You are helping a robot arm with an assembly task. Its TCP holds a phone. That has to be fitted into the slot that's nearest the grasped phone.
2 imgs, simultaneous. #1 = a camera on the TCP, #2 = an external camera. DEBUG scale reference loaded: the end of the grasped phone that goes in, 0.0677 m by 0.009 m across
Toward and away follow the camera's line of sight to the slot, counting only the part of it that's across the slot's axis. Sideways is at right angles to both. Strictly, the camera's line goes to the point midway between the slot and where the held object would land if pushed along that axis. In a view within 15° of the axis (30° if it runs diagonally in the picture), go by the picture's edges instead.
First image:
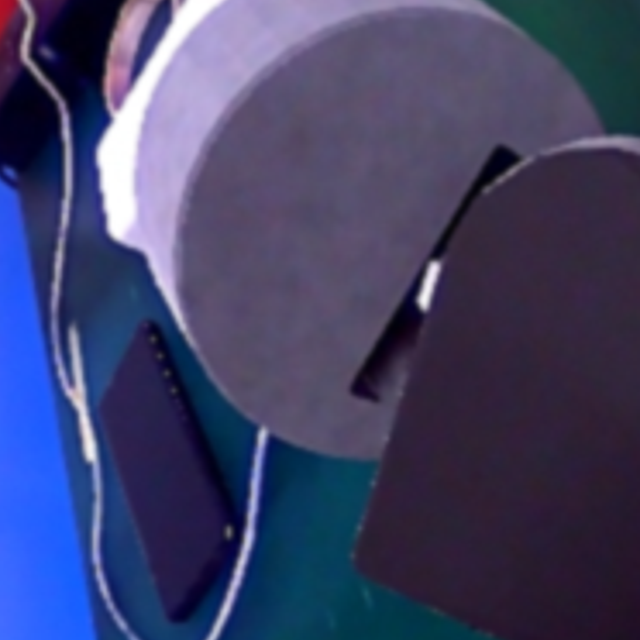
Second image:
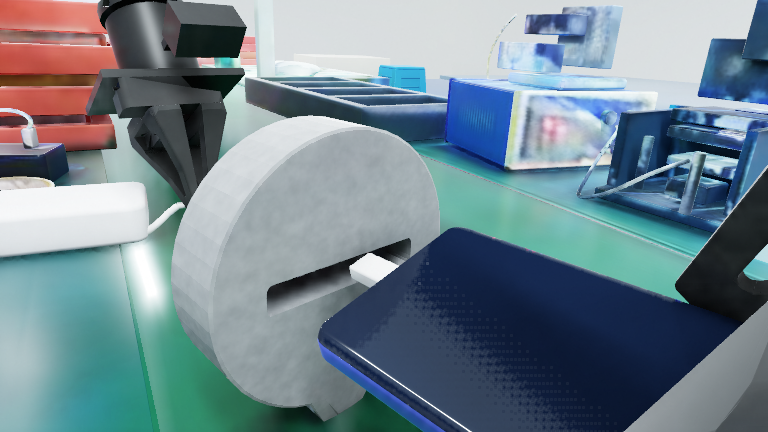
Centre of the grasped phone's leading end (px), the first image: (433, 282)
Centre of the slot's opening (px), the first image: (435, 285)
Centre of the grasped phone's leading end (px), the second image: (360, 264)
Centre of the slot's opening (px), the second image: (347, 272)
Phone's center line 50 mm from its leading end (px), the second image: (471, 319)
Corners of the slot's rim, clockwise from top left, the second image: (266, 287), (411, 236), (409, 261), (267, 318)
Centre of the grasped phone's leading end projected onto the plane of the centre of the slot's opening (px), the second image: (351, 260)
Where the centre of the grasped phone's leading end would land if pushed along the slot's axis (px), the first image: (424, 271)
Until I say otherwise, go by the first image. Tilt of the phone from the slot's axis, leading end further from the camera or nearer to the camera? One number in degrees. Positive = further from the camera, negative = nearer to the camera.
0.6
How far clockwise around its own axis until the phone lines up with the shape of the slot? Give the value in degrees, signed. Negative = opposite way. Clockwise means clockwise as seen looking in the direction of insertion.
15.2
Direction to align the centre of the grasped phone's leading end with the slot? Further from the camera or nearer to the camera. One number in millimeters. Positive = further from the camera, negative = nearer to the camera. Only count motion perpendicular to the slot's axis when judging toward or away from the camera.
4.9
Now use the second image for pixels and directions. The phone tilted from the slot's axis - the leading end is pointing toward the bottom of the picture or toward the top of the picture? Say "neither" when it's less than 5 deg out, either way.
neither
